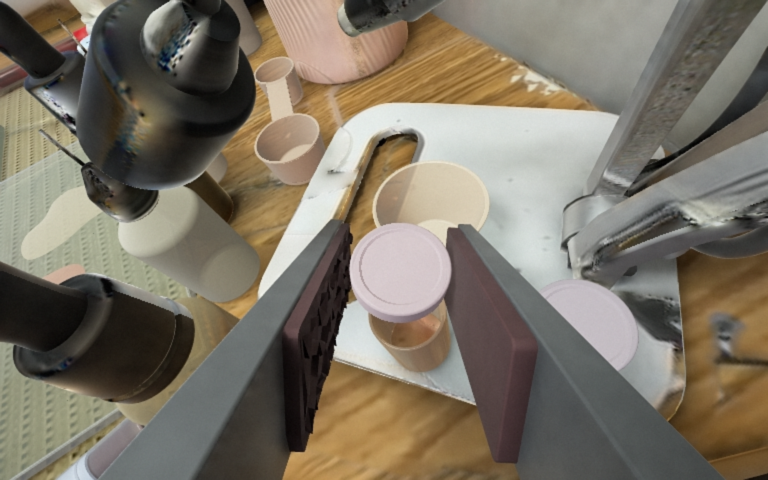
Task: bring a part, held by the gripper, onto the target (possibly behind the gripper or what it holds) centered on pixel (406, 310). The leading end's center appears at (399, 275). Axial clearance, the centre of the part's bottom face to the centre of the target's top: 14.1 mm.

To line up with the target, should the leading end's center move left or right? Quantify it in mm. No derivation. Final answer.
2 mm left
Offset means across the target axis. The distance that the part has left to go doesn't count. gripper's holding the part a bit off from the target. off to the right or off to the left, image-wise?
to the right
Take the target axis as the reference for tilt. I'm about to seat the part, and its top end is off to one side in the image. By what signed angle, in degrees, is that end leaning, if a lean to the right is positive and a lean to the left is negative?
10°
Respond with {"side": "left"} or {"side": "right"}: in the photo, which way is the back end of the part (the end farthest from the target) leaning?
{"side": "right"}
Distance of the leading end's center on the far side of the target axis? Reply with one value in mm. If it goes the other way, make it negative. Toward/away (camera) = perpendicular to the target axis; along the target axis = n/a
4
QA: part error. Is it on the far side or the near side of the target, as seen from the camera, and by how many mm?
Far side, 4 mm
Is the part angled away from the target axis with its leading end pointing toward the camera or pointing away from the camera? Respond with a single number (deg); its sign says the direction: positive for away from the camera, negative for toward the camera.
6
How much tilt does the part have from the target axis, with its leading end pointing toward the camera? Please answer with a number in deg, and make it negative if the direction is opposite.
-6
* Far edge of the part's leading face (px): (383, 234)
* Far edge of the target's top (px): (393, 277)
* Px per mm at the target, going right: 3.7
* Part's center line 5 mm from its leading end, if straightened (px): (396, 266)
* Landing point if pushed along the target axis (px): (407, 296)
